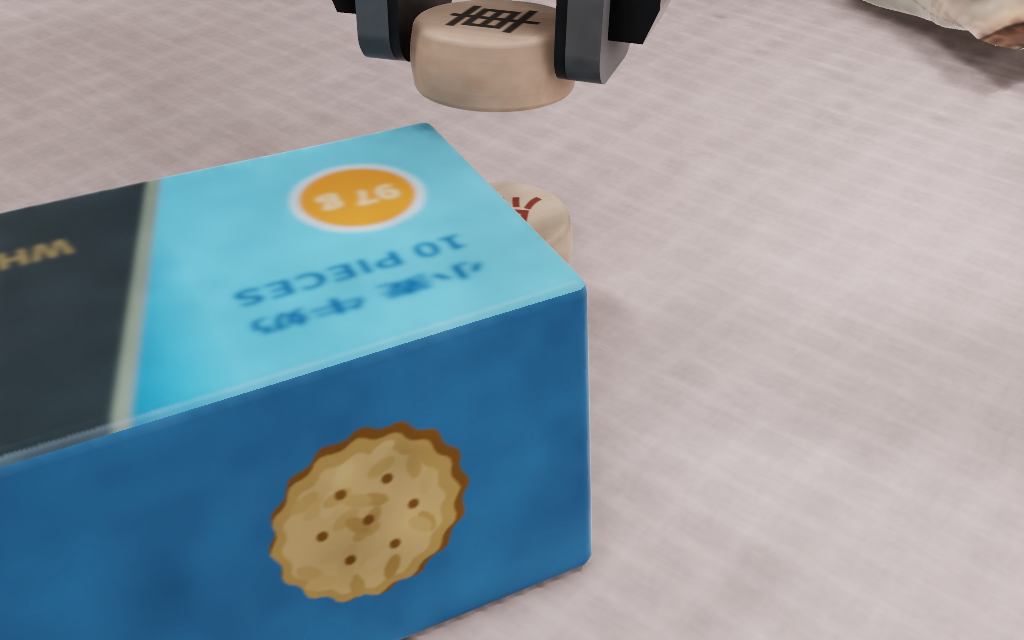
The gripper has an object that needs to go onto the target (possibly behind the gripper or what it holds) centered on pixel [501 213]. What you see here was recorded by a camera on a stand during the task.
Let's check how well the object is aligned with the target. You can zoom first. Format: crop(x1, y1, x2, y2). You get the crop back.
crop(260, 0, 750, 490)
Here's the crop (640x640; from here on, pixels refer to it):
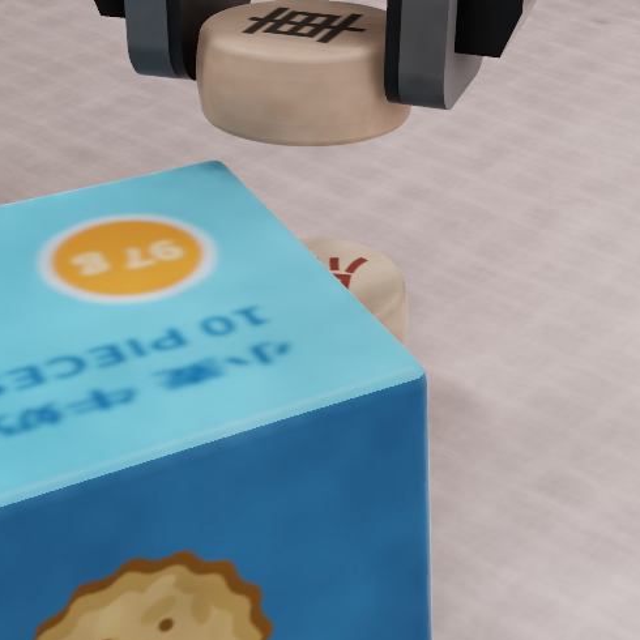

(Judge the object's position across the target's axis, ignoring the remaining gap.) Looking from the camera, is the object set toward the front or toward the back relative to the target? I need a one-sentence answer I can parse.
It is set toward the front.

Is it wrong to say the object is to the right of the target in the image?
Yes

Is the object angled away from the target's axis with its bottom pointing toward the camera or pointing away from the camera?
Toward

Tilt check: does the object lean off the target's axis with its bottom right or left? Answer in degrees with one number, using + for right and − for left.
-0.4

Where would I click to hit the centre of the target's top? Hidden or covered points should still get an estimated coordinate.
(316, 279)

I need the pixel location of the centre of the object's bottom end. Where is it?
(306, 114)

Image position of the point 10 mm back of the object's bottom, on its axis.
(306, 28)

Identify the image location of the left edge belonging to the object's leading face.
(201, 113)

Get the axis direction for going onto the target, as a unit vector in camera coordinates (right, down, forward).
[-0.01, 0.80, 0.59]

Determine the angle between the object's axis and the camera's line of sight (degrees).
71.8°

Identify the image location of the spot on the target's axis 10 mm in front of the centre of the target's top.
(316, 213)

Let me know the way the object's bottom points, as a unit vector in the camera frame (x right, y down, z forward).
[-0.01, 0.87, 0.50]

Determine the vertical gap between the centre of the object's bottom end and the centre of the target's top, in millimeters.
30 mm

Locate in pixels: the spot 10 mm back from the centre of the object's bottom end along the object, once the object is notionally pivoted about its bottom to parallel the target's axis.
(306, 32)

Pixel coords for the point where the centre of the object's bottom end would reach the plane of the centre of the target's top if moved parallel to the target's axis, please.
(306, 330)
